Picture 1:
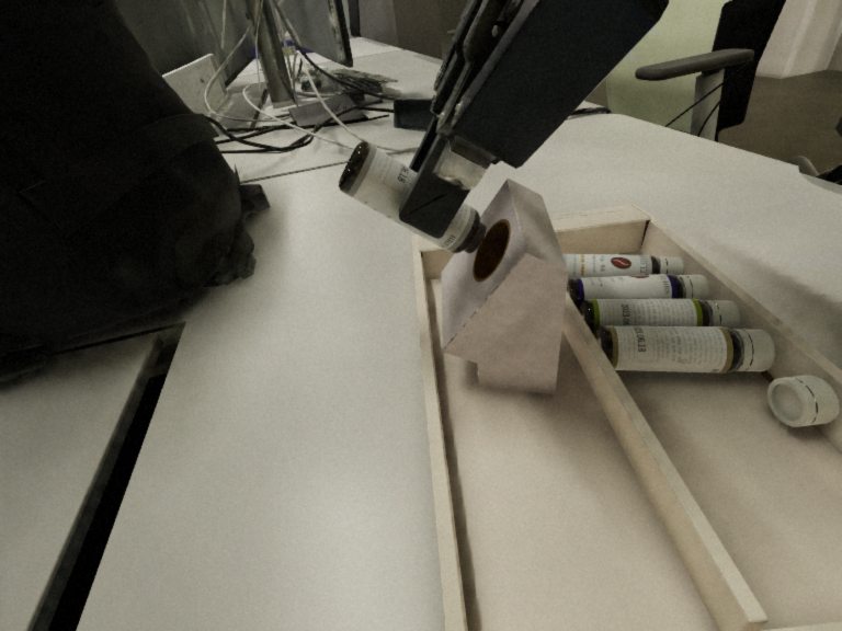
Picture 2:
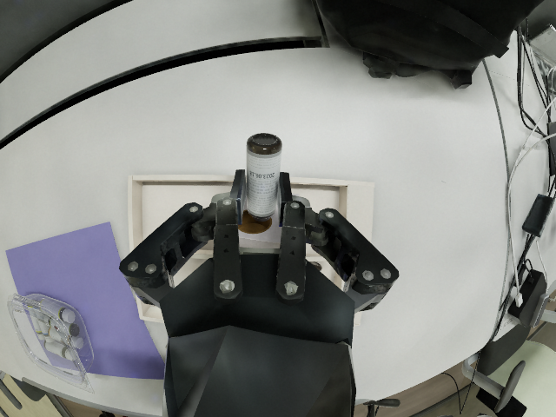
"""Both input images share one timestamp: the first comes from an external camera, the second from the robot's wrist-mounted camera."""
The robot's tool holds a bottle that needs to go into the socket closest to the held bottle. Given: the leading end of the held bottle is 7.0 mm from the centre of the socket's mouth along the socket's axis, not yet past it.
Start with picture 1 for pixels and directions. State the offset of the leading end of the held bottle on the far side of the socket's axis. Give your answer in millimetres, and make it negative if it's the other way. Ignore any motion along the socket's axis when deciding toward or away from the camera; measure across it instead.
6
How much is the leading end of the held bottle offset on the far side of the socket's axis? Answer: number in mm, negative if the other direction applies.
6
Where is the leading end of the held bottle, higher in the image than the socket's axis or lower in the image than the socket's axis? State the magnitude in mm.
2 mm higher
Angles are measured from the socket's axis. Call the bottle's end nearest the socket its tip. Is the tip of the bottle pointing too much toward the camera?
No
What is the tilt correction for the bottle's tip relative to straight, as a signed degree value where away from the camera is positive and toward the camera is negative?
-2.1°
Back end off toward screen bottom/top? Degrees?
Toward screen top, 5.7°
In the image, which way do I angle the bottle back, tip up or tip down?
Tip up
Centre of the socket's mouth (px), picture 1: (490, 250)
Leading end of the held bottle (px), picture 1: (475, 238)
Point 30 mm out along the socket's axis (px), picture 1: (435, 226)
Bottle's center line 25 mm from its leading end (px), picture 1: (433, 214)
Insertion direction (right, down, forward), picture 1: [0.89, 0.33, 0.31]
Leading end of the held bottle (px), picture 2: (261, 214)
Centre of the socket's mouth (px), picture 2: (253, 220)
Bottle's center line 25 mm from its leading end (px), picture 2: (262, 191)
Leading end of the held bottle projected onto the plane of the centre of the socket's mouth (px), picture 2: (261, 220)
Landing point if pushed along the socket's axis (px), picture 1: (487, 244)
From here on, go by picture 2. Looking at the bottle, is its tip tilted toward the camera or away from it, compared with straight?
away
